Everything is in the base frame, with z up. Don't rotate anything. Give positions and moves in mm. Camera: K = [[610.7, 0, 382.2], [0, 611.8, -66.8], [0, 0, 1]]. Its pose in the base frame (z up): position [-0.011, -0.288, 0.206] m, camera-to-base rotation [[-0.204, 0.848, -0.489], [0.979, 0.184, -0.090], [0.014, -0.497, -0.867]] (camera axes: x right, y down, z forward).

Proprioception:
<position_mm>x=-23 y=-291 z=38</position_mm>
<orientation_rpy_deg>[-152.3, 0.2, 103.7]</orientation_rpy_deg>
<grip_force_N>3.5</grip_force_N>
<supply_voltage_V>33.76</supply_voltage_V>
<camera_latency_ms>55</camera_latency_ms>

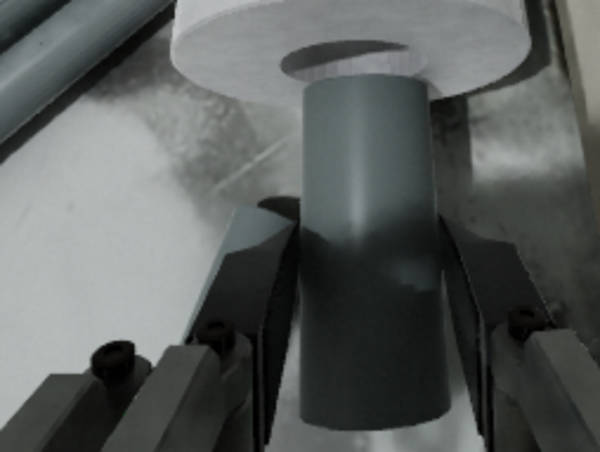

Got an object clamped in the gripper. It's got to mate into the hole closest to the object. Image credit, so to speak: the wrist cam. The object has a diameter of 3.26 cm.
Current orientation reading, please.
[-152.3, 0.2, 103.7]
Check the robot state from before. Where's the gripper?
x=-23 y=-291 z=38
